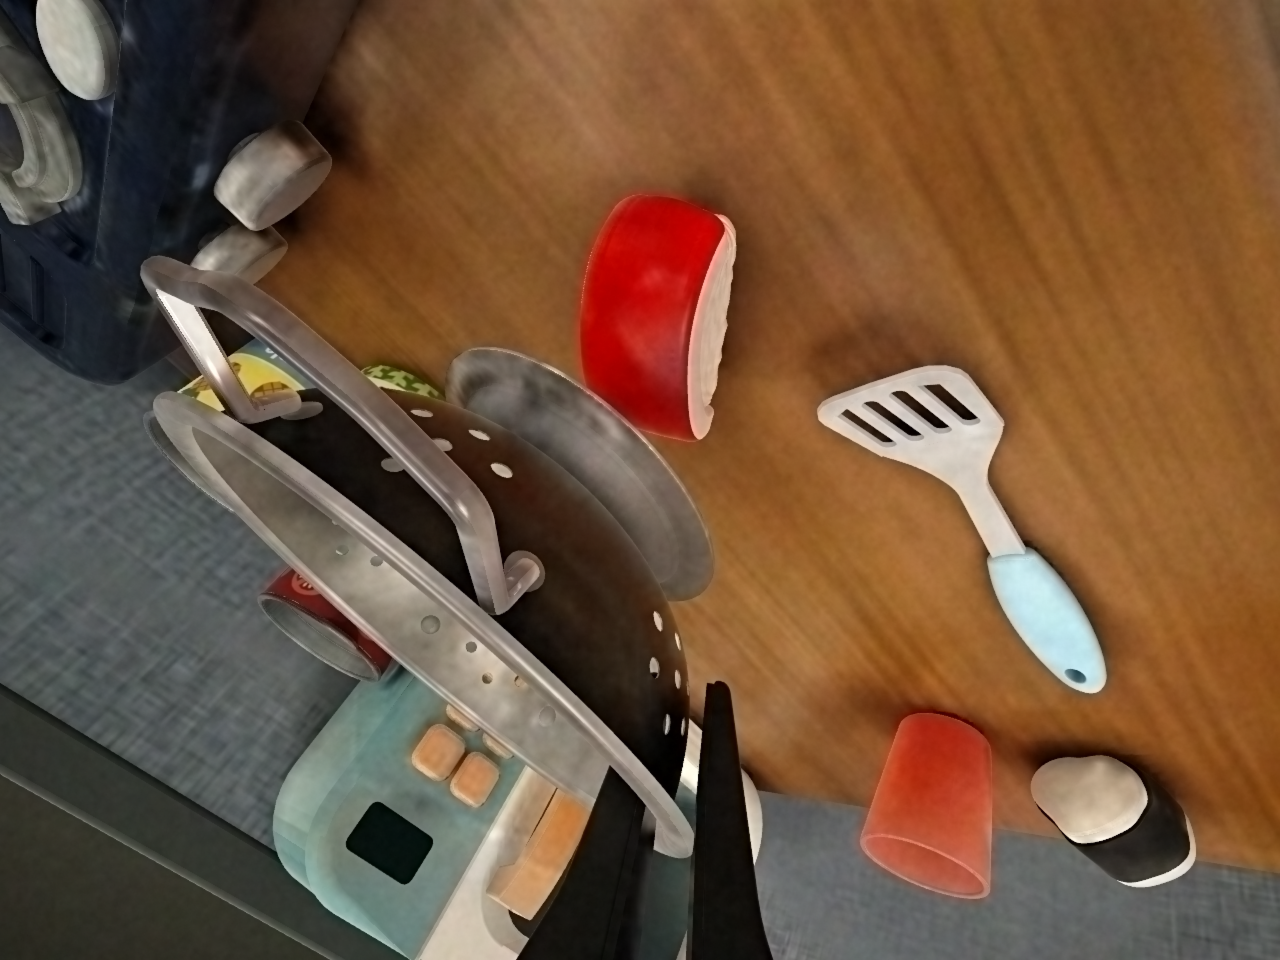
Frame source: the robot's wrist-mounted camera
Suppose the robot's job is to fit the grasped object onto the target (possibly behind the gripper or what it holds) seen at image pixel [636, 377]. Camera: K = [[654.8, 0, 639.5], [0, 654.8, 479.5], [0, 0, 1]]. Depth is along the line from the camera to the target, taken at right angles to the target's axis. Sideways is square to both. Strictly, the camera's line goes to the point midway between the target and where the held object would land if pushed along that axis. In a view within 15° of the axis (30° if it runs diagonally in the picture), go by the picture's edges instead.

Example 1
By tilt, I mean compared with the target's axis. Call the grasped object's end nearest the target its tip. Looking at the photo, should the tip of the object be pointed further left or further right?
It should be pointed further left.
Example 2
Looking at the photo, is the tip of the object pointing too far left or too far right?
It's pointing too far right.
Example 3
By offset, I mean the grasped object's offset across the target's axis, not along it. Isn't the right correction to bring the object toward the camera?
No
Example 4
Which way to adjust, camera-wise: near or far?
Far.
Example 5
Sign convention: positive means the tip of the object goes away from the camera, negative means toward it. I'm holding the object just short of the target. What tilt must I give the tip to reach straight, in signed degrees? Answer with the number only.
9
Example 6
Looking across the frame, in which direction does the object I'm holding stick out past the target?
To the right.
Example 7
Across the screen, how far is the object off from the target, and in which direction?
2 mm to the right
